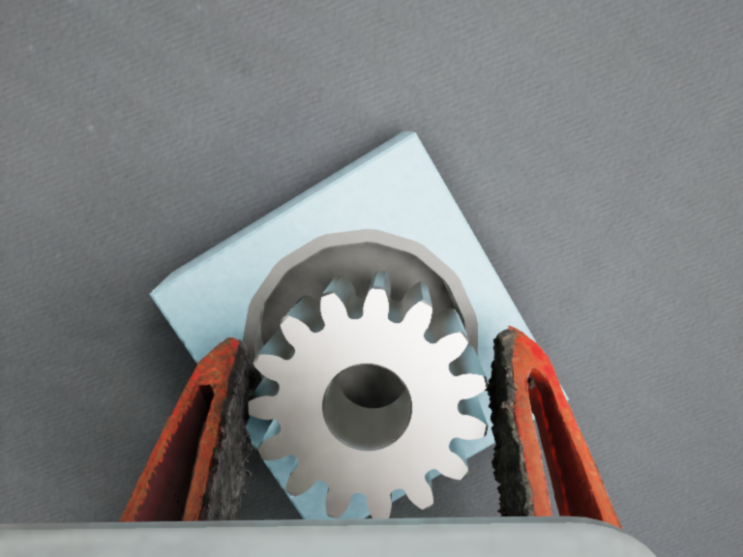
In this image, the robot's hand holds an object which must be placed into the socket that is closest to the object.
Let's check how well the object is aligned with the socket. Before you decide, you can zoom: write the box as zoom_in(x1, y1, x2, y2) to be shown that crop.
zoom_in(140, 147, 550, 557)
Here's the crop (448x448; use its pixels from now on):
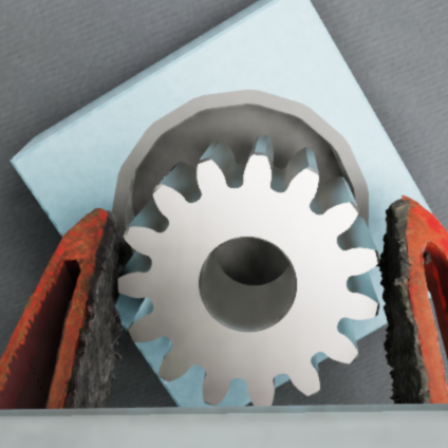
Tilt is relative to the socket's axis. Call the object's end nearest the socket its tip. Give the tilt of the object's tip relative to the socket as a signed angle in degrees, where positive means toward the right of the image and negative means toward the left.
+5°
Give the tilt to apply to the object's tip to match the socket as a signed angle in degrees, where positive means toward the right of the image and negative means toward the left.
-5°
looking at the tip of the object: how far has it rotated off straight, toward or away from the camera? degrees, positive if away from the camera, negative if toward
+5°
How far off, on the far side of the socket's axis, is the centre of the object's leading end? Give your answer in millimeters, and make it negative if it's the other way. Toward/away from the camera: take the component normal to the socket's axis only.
3.9
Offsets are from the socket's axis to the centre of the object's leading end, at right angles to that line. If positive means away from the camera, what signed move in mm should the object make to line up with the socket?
-3.9 mm
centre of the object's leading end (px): (253,246)
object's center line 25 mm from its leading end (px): (247,284)
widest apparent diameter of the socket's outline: 230 px
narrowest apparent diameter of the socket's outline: 221 px
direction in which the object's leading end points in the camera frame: [0.04, -0.12, 0.99]
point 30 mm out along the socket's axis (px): (249,271)
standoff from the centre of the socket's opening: 6.5 mm
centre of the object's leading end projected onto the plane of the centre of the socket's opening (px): (252,235)
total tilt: 7°
